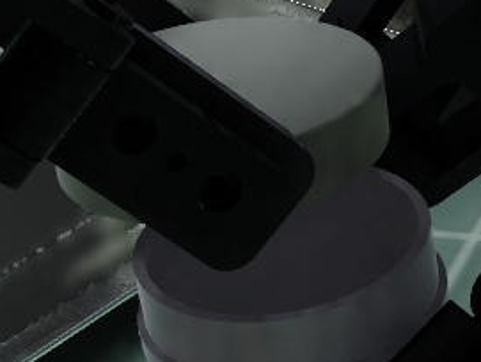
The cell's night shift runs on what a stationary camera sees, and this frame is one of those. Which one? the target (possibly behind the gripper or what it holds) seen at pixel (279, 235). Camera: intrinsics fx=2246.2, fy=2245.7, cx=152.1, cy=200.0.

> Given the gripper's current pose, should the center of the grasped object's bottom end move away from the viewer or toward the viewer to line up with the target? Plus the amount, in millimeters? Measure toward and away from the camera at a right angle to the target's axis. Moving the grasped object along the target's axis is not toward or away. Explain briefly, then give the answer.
Leading end at (222, 148), target at (279, 235)
Gap along the axis ≈ 4.3 mm
Pushed straight on, it lands at (227, 171)
Its miss has a component of 72.6 px away from the viewer
Scale that way ≈ 3.32 px/mm
Offset = 72.6 / 3.32 = 21.9 mm
Final answer: Toward, 21.9 mm
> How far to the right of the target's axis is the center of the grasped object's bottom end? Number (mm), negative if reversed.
-6.1
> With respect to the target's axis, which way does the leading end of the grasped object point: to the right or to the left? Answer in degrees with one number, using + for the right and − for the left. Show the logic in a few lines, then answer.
Leading end at (222, 148)
10 mm back along its center line: (213, 90)
If it were straight, that would be at (211, 93)
The difference has a component of 2.9 px to the right
At about 6.43 px/mm, that's 2.9 / 6.43 = 0.5 mm
Its top leans asin(0.5 / 10) = 3° that way, so its leading end points to the left
Final answer: -3
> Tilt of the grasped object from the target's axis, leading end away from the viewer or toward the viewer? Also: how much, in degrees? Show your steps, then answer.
If it were straight, the grasped object would be seen about 61° from end-on
It's seen about 65° from end-on
Its top leans 65 - 61 = 4° away from the viewer, so its leading end points toward the viewer
Final answer: Toward, 4°
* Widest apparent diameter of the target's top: 301 px
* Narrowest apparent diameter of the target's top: 158 px
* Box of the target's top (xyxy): [132, 156, 429, 322]
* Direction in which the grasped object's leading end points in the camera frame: [0.15, 0.89, 0.44]
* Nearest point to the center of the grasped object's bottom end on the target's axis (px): (275, 211)
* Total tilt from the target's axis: 5°
